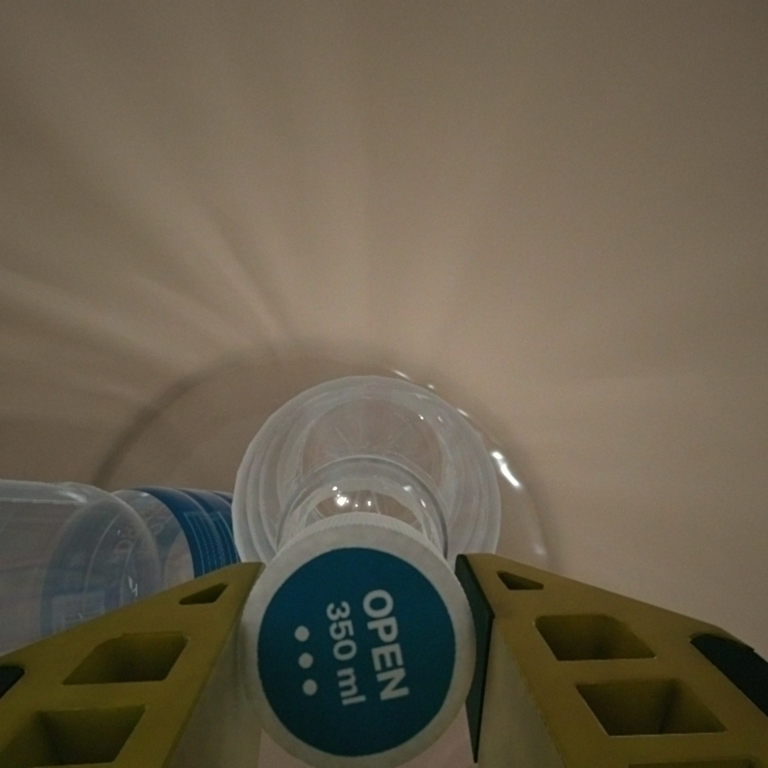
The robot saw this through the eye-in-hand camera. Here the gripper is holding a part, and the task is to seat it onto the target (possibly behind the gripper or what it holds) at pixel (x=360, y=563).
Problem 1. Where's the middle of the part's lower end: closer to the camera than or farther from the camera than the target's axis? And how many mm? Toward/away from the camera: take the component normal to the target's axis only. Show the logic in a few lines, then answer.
Leading end at (359, 617), target at (360, 563)
Gap along the axis ≈ 3.2 mm
Pushed straight on, it lands at (359, 609)
Its miss has a component of 46.2 px farther from the camera
Scale that way ≈ 6.61 px/mm
Offset = 46.2 / 6.61 = 7.0 mm
=> 7.0 mm farther
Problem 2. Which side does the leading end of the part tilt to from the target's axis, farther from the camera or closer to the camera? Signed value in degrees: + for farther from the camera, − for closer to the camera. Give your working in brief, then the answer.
If it were straight, the part would be seen about 19° from end-on
It's seen about 15° from end-on
Its tail end leans 19 - 15 = 4° closer to the camera, so its leading end points farther from the camera
=> 4
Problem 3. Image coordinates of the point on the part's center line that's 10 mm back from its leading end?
(357, 637)
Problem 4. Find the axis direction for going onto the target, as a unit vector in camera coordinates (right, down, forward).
[-0.01, 0.04, 1.00]
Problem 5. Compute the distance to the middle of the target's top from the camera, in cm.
9.4 cm
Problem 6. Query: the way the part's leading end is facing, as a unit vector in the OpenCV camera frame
[-0.03, 0.13, 0.99]
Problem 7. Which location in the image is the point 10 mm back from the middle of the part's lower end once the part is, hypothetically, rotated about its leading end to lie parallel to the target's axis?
(356, 644)
